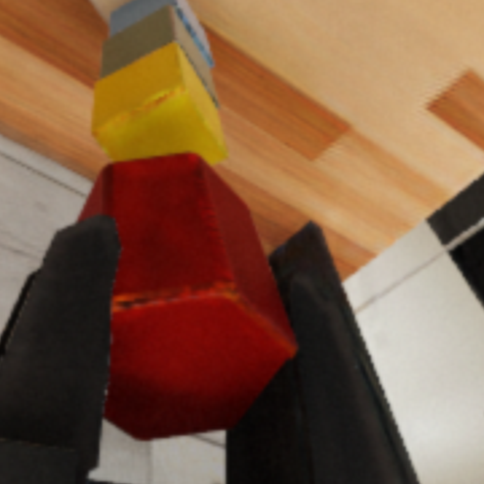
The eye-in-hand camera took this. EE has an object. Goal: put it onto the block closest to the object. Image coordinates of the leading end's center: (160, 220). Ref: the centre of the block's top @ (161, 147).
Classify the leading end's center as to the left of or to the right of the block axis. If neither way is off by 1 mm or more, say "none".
left
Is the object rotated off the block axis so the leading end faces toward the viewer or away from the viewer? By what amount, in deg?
3.4 degrees away
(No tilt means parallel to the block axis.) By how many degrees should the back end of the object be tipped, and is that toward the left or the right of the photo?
1.9°, toward the left.
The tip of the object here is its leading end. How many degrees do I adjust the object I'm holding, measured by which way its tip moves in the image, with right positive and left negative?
1.9°
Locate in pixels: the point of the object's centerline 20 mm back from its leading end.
(168, 283)
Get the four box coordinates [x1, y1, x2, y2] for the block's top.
[89, 86, 230, 201]
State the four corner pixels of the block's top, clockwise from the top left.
(89, 134), (184, 86), (230, 159), (140, 201)
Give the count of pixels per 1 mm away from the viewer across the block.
2.9
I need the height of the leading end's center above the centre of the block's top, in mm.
26.2
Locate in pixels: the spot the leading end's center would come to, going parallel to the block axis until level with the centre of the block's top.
(154, 154)
